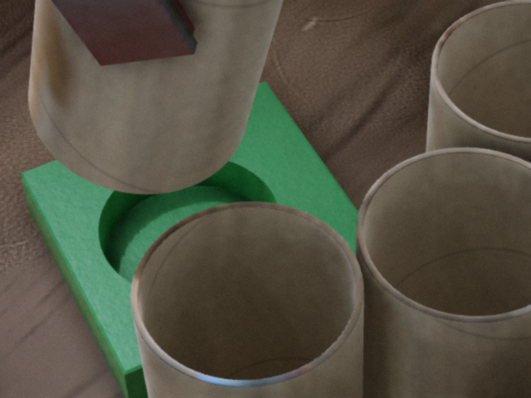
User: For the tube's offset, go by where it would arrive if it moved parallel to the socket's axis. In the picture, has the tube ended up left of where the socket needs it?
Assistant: Yes

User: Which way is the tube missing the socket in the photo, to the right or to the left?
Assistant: It's missing it to the left.

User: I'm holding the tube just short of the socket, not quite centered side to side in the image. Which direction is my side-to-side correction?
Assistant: Rightward.

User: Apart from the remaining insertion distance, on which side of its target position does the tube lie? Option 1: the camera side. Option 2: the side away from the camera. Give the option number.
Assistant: 1

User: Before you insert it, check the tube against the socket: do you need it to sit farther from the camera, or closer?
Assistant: Farther

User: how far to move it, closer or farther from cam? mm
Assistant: farther, 30.6 mm

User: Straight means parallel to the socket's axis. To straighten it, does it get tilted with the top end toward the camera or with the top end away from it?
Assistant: Top away

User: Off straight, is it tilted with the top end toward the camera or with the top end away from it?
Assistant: Top toward

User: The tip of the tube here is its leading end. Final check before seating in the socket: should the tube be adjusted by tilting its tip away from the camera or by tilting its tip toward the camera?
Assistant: It should be adjusted by tilting its tip 10° toward the camera.

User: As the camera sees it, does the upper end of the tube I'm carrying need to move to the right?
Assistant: No
